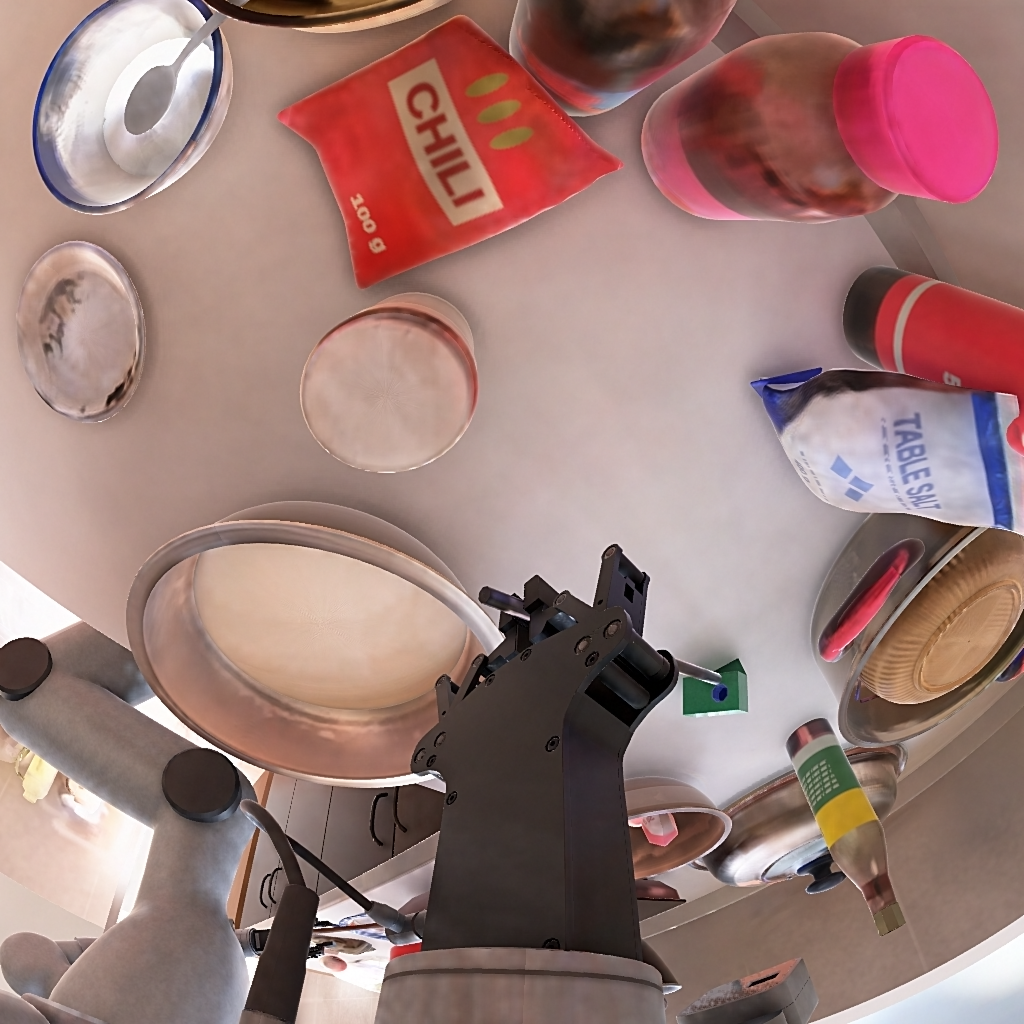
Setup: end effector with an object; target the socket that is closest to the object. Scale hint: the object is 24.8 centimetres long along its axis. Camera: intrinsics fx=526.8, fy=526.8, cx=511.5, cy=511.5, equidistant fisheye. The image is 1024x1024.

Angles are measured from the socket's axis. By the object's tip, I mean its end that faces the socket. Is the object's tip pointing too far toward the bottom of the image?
No
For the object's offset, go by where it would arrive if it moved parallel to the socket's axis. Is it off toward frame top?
Yes
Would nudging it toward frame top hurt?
Yes
